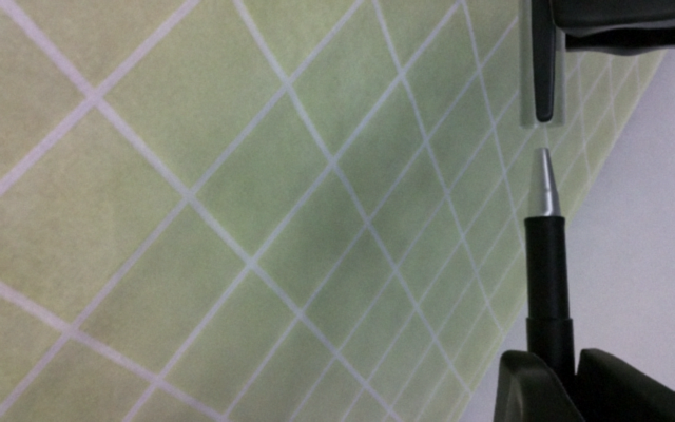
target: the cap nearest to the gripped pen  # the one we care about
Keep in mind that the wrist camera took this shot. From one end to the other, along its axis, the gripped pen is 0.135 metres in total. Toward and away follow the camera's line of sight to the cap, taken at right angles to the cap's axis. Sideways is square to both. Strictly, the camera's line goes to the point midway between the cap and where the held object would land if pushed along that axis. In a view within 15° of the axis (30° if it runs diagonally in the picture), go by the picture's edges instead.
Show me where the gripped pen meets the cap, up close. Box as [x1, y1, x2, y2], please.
[430, 100, 640, 310]
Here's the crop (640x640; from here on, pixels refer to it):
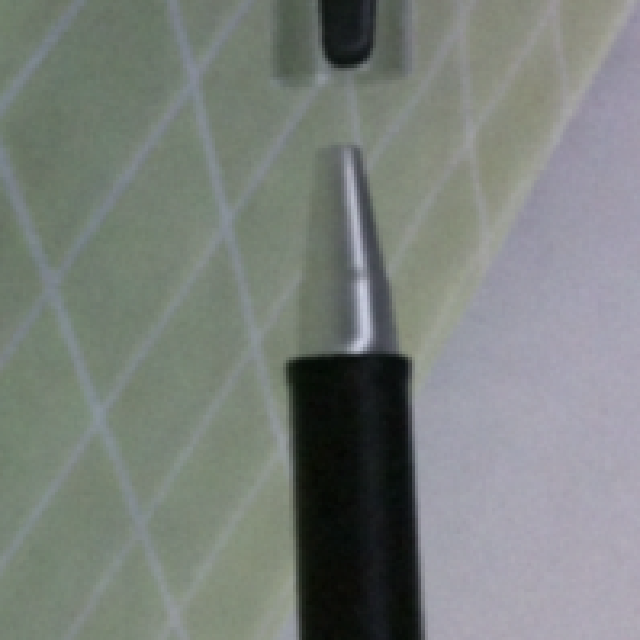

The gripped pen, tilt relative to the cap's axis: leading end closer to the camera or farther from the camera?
Farther

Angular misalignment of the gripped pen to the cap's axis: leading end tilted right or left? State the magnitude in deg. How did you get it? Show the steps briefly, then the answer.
Leading end at (337, 148)
30 mm back along its center line: (356, 566)
If it were straight, that would be at (341, 560)
The difference has a component of 15.4 px right
At about 14.89 px/mm, that's 15.4 / 14.89 = 1.0 mm
Its back end leans asin(1.0 / 30) = 2° that way, so its leading end points left
Answer: Left, 2°

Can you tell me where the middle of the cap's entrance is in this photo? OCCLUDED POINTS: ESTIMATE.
(341, 79)

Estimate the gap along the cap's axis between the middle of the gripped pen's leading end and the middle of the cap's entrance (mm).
4.9 mm

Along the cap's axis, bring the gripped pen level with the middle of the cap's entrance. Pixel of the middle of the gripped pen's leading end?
(336, 79)

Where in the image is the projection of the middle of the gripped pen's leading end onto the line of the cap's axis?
(342, 148)
